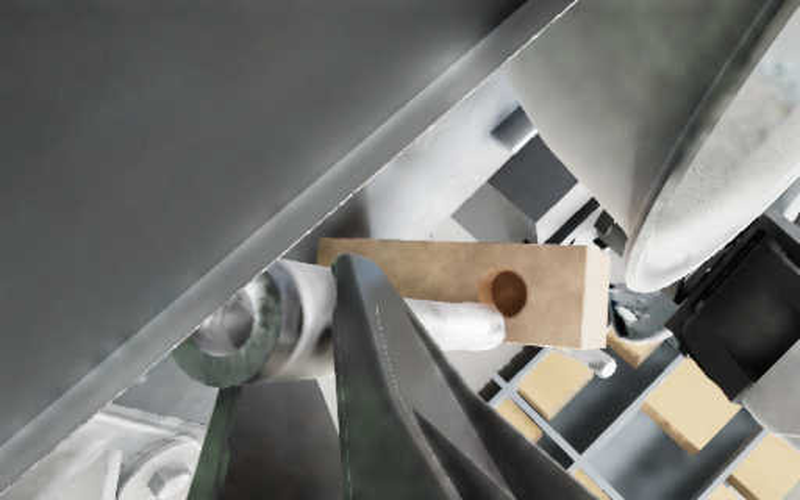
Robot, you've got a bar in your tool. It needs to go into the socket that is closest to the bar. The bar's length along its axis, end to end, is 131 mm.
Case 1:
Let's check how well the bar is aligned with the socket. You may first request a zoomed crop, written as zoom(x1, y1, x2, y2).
zoom(370, 220, 570, 420)
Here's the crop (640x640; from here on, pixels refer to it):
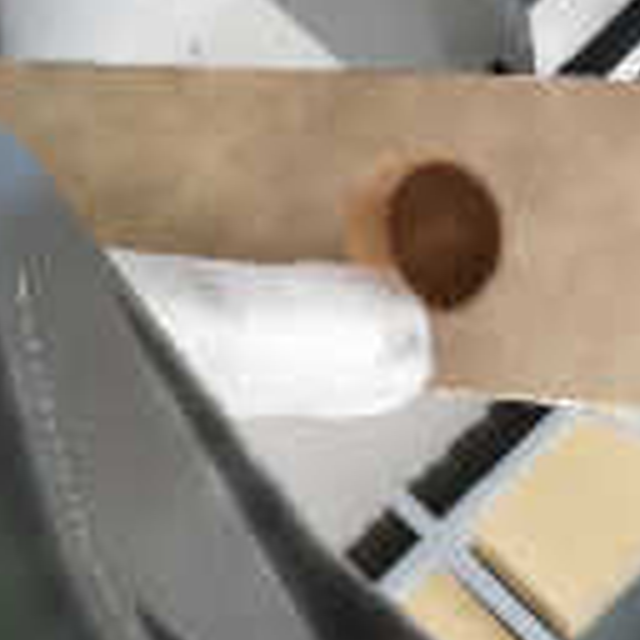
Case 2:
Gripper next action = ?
Swing the bar's rear end 5° away from the camera, pivoting on its leading end. Move the bar 10.2 mm up in the image and 3.6 mm toward the camera. Then guide it straight in.
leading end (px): (361, 337)
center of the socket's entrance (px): (418, 229)
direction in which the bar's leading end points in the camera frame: [0.36, 0.10, 0.93]
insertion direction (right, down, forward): [0.44, 0.10, 0.89]
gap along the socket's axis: 2.9 mm
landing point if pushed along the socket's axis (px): (372, 337)
